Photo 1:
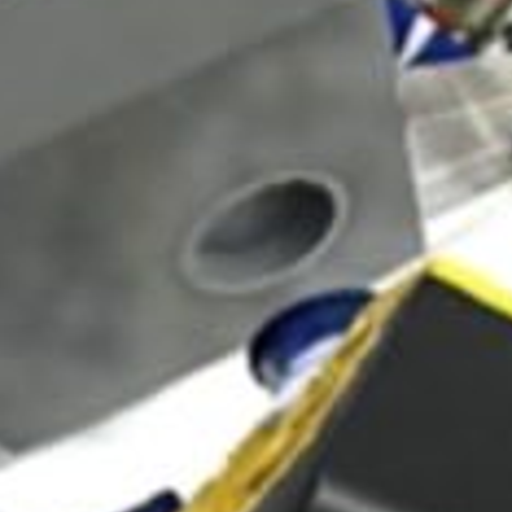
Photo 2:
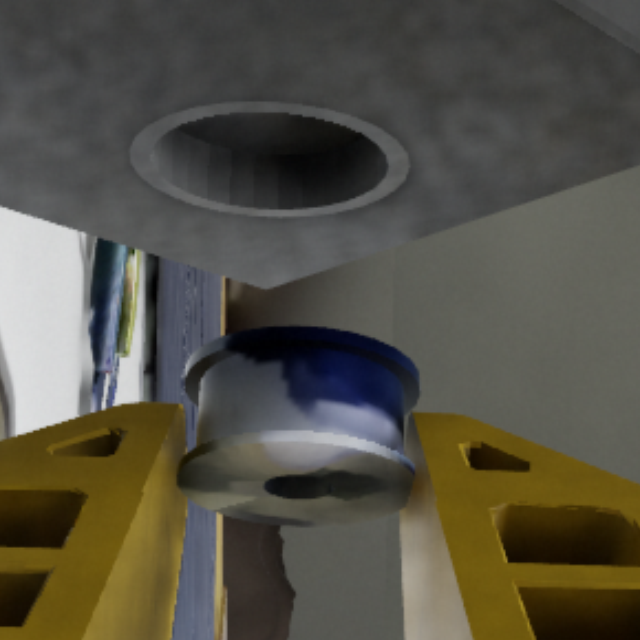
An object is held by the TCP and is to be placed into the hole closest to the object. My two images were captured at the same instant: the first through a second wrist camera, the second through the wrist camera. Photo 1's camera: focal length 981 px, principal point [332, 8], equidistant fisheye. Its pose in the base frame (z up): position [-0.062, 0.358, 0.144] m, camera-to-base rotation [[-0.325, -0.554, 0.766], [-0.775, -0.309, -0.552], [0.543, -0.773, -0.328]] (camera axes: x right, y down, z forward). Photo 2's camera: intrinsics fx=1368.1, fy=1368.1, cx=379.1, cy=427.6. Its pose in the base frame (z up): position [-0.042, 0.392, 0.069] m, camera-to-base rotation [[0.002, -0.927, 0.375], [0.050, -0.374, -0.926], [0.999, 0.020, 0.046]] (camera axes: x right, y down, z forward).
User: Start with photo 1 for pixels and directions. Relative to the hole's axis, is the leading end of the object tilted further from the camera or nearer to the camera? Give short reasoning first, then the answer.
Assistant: If it were straight, the object would be seen about 64° from end-on
It's seen about 57° from end-on
Its back end leans 64 - 57 = 7° nearer to the camera, so its leading end points further from the camera
So: further

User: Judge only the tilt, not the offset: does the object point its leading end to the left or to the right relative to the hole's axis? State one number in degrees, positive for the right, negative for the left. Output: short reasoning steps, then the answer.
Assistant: Leading end at [325, 341]
10 mm back along its center line: [349, 400]
If it were straight, that would be at [359, 400]
The difference has a component of 9.3 px to the left
At about 7.74 px/mm, that's 9.3 / 7.74 = 1.2 mm
Its back end leans asin(1.2 / 10) = 7° that way, so its leading end points to the right
So: 7

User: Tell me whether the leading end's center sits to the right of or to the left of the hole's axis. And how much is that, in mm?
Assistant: 0.0 mm

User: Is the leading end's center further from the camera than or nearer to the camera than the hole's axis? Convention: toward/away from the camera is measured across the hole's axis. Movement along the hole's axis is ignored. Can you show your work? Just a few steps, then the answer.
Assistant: Photo 1: leading end at [325, 341], hole at [266, 235]
Photo 2: leading end at [303, 379], hole at [270, 164]
Let g be the gap along the axis, d the offset away from photo 1's camera, and s the offset to the right in photo 1
s ≈ 0.0 mm
In photo 1 it looks 16.4 mm out along the axis: 0.84 g + 0.54 d = 16.4
In photo 2 it looks 3.6 mm across the axis (right is positive): -0.6 d + 0.8 s = 3.6
Solving: g = 23.4 mm, d = -6.0 mm
So: nearer
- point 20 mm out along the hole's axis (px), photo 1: [323, 338]
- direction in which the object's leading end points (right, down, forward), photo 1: [-0.31, -0.56, 0.77]
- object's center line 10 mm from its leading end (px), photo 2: [298, 479]
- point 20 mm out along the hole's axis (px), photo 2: [264, 356]
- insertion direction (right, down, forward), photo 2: [0.01, -0.97, 0.22]
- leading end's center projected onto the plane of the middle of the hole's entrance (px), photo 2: [308, 146]
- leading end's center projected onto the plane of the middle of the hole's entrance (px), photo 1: [255, 216]
